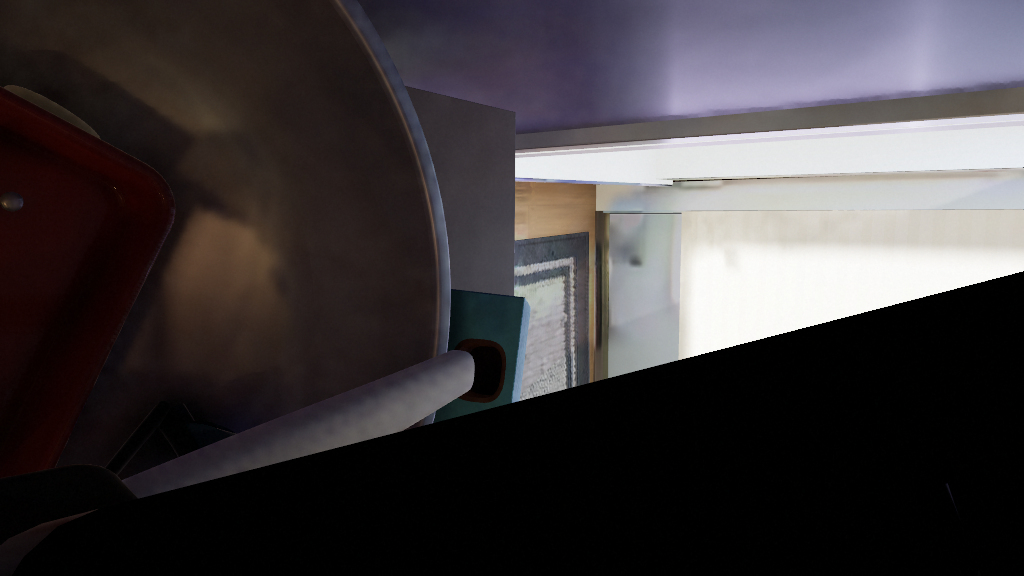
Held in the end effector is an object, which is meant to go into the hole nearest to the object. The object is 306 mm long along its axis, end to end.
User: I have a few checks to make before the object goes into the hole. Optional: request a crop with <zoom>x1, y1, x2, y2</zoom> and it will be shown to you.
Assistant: <zoom>400, 300, 550, 450</zoom>
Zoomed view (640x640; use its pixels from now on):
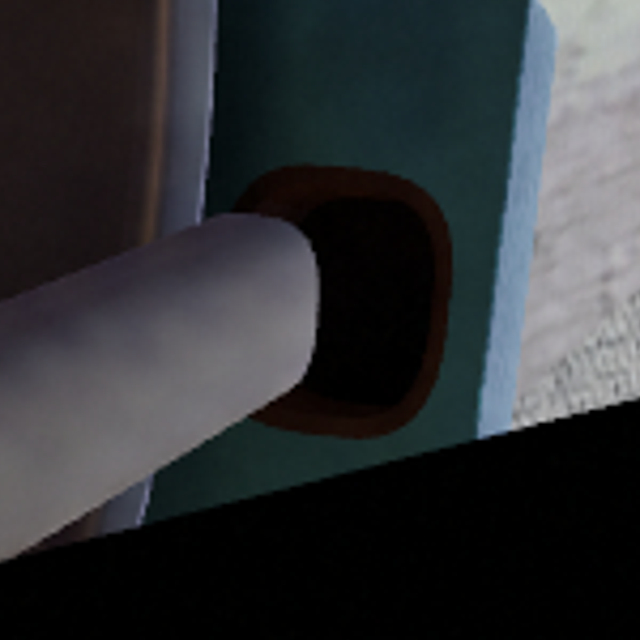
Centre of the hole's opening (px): (331, 300)
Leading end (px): (258, 300)
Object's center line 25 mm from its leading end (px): (64, 389)
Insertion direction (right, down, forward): [0.09, 0.14, 0.99]
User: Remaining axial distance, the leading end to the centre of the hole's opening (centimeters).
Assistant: Unclear when looking along the axis: probably 1.30 to 3.30 cm. A side view would settle it.
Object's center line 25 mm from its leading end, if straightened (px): (173, 298)
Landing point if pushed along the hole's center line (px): (331, 301)
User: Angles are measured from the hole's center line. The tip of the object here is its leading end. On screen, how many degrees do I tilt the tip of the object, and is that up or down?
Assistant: 11°, down
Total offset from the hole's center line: 0.01 cm
